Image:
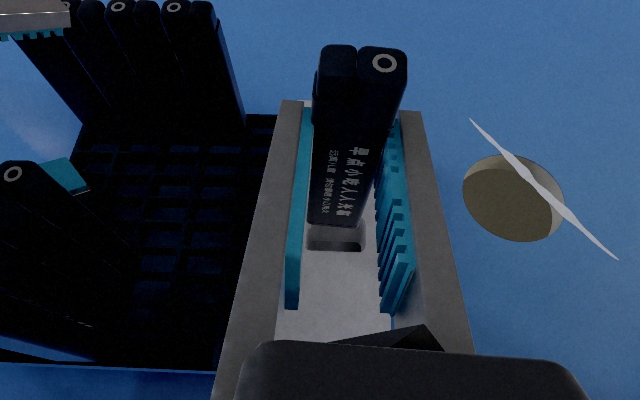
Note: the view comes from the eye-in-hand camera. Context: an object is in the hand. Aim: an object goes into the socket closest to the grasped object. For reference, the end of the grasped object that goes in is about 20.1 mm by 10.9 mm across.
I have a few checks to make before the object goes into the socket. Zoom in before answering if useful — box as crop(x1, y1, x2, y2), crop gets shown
crop(220, 80, 420, 280)
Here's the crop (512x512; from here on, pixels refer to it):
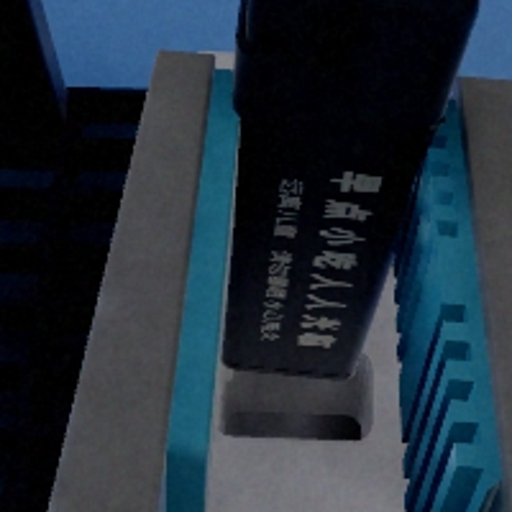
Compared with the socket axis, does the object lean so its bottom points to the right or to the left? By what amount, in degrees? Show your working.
Bottom at [288, 344]
50 mm back along its center line: [325, 148]
If it were straight, that would be at [290, 137]
The difference has a component of 35.2 px to the right
At about 9.45 px/mm, that's 35.2 / 9.45 = 3.7 mm
Its top leans asin(3.7 / 50) = 4° that way, so its bottom points to the left
Final answer: 4 degrees left
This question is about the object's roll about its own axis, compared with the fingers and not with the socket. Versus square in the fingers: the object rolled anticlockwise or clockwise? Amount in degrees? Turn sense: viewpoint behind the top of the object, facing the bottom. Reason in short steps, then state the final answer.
Across its bottom, its midline runs from [220, 336] to [356, 351]
Square in the fingers, that would run from [220, 338] to [356, 349]
So it's rolled about 1° clockwise
Final answer: 1 degree clockwise
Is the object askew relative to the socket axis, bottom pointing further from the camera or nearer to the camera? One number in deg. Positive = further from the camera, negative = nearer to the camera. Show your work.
Bottom at [288, 344]
50 mm back along its center line: [325, 148]
If it were straight, that would be at [290, 137]
The difference has a component of 9.6 px nearer to the camera
At about 7.68 px/mm, that's 9.6 / 7.68 = 1.2 mm
Its top leans asin(1.2 / 50) = 1° that way, so its bottom points further from the camera
Final answer: 1
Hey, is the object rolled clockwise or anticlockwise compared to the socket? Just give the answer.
Clockwise
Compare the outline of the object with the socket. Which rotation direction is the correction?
Counterclockwise
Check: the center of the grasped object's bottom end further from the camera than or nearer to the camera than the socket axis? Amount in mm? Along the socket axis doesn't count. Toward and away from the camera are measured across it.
2.7 mm further
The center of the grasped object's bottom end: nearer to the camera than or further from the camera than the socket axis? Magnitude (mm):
2.7 mm further
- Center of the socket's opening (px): [293, 392]
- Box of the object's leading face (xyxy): [216, 303, 358, 385]
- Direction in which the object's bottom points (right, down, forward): [-0.05, 0.44, 0.89]
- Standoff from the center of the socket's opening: 11.6 mm
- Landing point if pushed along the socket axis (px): [288, 376]
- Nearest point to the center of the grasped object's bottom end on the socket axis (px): [294, 360]
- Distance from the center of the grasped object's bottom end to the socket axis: 2.8 mm
